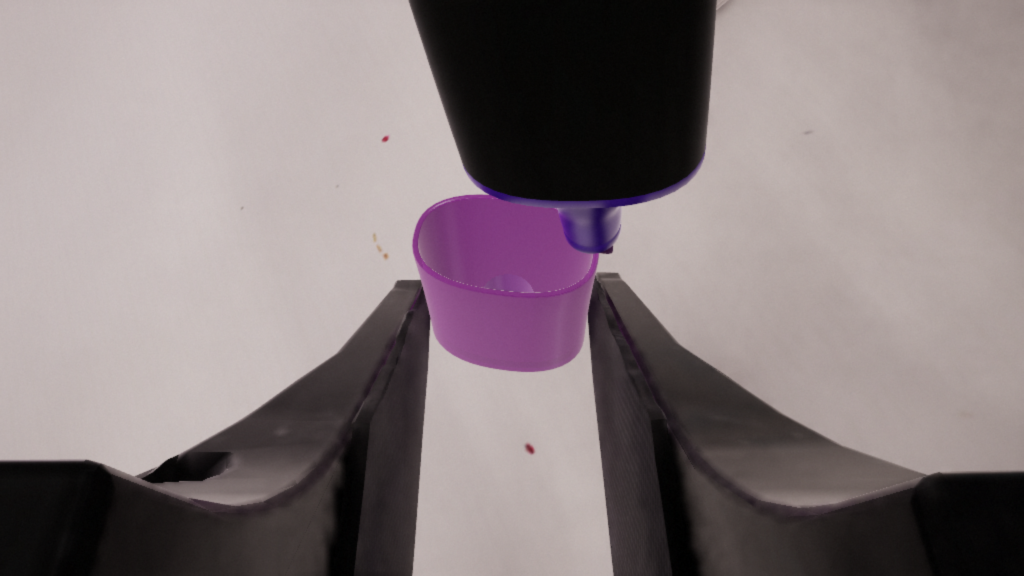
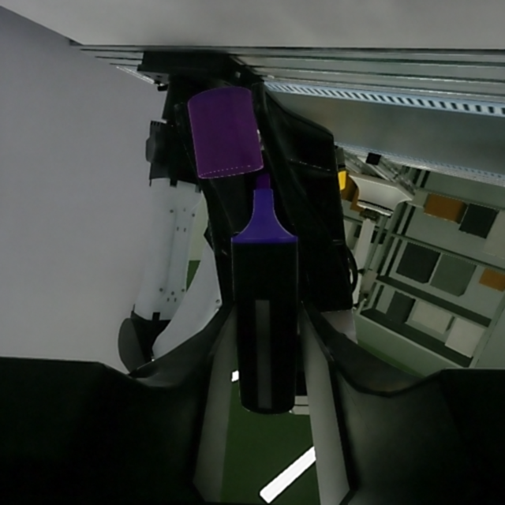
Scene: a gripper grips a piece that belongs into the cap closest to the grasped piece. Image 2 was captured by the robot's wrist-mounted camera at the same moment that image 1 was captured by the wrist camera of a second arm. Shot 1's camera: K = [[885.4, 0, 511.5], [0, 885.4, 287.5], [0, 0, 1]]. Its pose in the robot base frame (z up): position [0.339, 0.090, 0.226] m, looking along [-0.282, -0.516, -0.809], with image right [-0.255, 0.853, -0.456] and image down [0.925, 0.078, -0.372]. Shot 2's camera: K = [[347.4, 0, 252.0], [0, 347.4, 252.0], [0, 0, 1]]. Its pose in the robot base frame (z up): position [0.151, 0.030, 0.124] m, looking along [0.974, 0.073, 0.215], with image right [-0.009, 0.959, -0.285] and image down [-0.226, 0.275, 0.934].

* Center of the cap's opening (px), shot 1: [505, 243]
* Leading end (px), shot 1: [596, 250]
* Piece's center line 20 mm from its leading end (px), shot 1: [586, 173]
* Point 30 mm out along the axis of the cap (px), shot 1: [500, 114]
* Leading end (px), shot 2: [263, 173]
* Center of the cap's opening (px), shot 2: [230, 172]
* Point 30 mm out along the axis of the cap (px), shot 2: [241, 244]
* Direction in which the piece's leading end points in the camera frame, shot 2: [-0.02, -0.99, -0.12]
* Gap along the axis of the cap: 3 mm
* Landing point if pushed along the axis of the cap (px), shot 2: [262, 166]
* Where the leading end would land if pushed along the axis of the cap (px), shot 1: [595, 259]
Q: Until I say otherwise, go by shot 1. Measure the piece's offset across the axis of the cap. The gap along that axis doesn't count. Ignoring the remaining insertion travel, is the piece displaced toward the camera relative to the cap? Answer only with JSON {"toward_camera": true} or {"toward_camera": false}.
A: {"toward_camera": true}
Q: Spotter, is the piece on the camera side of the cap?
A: Yes
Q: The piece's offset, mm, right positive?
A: 13 mm
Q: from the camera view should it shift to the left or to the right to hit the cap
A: to the left
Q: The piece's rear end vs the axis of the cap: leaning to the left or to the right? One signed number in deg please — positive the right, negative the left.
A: -8
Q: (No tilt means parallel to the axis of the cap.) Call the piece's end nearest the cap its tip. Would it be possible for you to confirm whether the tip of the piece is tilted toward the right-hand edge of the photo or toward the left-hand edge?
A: It is tilted toward the right-hand edge.
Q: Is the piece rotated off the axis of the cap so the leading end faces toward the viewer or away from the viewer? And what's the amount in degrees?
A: 1° away
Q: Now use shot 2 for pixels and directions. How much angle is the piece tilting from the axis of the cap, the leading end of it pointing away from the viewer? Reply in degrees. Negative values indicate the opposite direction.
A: -3
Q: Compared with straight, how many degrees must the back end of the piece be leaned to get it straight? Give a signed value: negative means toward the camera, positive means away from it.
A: -3°
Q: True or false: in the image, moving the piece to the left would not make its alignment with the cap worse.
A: True
